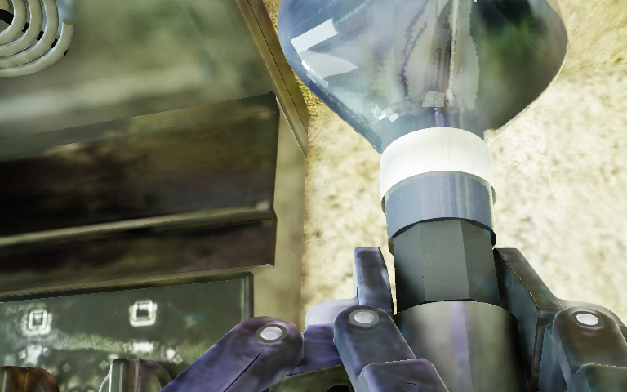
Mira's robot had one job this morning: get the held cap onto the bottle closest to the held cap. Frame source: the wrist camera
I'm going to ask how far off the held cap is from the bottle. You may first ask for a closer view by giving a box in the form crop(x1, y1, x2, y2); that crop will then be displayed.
crop(350, 212, 530, 392)
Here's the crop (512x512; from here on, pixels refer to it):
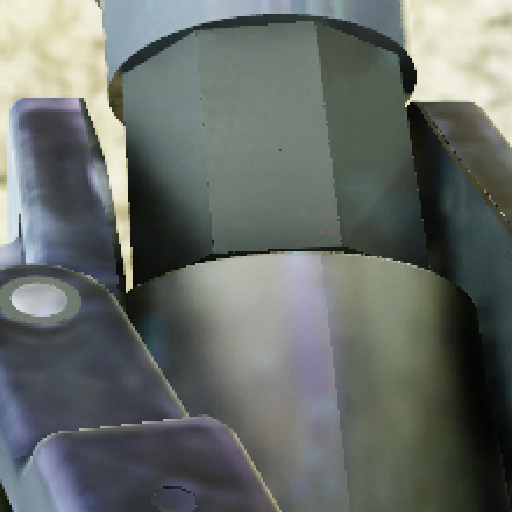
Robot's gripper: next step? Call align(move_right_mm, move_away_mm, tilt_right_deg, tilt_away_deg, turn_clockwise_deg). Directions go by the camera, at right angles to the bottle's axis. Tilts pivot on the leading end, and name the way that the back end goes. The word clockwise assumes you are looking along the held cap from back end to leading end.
align(0.1, 3.2, 0, 2, 0)
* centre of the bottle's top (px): (280, 305)
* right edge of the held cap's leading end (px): (478, 317)
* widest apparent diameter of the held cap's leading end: 386 px
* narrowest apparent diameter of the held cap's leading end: 144 px
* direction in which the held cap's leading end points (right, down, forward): [0.03, -0.83, 0.56]
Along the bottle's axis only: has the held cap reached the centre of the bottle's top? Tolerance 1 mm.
no
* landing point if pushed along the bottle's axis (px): (278, 291)
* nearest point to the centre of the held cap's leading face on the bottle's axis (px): (284, 341)
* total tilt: 2°
